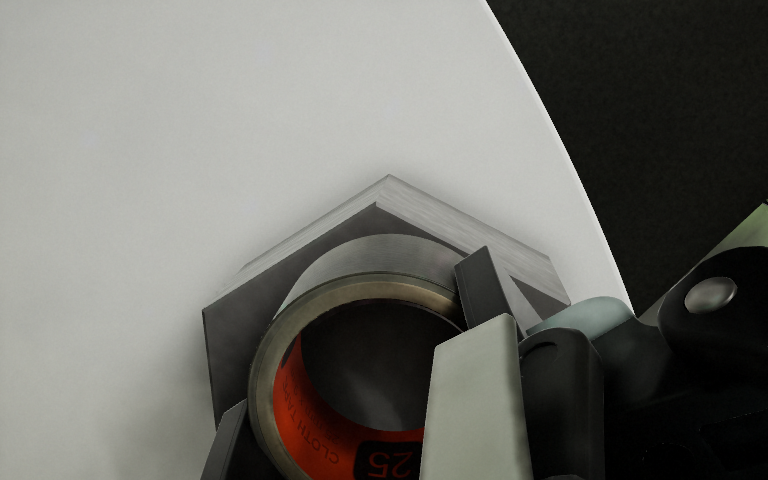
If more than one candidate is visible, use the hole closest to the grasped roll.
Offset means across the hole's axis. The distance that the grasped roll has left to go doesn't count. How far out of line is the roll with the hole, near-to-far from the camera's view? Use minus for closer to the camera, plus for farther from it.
-17.4 mm
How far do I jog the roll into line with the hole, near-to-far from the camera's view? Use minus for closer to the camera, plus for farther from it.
+17.4 mm
